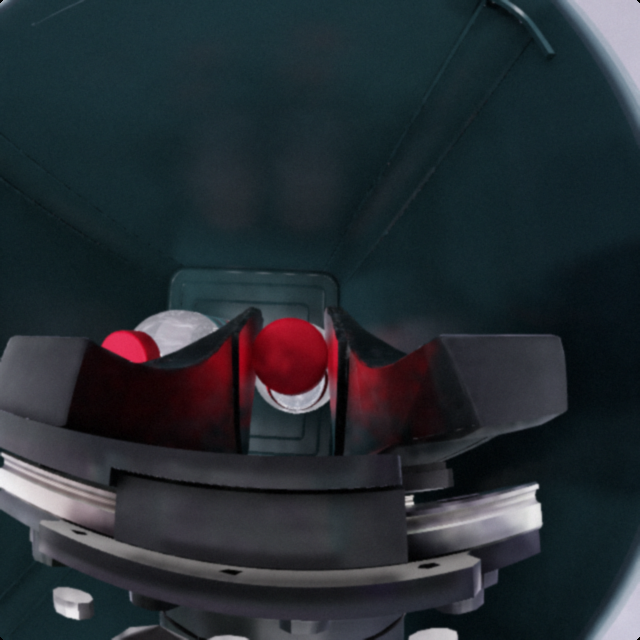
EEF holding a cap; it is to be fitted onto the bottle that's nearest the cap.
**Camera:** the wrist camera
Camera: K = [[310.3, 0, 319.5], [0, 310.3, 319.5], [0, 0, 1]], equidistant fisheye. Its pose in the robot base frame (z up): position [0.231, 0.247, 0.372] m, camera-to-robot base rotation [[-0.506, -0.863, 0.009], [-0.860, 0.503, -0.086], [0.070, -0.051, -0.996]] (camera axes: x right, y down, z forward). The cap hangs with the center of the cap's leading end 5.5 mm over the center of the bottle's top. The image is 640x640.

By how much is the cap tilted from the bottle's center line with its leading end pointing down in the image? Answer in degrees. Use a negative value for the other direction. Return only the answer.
13
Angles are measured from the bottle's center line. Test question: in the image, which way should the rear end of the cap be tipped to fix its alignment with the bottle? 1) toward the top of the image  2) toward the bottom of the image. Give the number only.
2
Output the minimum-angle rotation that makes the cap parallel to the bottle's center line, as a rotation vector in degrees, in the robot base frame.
[-3, -13, 0]
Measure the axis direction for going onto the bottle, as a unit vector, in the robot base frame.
[0.00, 0.00, -1.00]
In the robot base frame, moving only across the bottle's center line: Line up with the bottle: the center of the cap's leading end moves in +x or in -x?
-x
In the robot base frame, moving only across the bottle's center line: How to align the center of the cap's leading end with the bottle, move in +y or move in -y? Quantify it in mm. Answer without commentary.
+y, 4.3 mm
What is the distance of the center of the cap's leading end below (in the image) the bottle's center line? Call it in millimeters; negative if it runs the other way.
-11.6
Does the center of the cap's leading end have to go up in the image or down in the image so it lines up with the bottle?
down
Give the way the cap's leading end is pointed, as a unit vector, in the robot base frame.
[-0.23, 0.06, -0.97]
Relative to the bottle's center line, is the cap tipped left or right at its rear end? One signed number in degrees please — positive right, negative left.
-4
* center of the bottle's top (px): (296, 383)
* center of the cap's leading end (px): (291, 359)
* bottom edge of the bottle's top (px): (296, 410)
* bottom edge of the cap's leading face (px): (291, 395)
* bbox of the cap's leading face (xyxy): [256, 324, 328, 395]
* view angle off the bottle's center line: 9°
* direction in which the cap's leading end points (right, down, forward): [0.00, 0.27, 0.96]
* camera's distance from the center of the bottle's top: 14.2 cm
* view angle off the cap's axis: 10°
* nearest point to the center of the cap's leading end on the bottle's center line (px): (296, 385)
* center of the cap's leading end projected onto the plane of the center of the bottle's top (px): (292, 358)
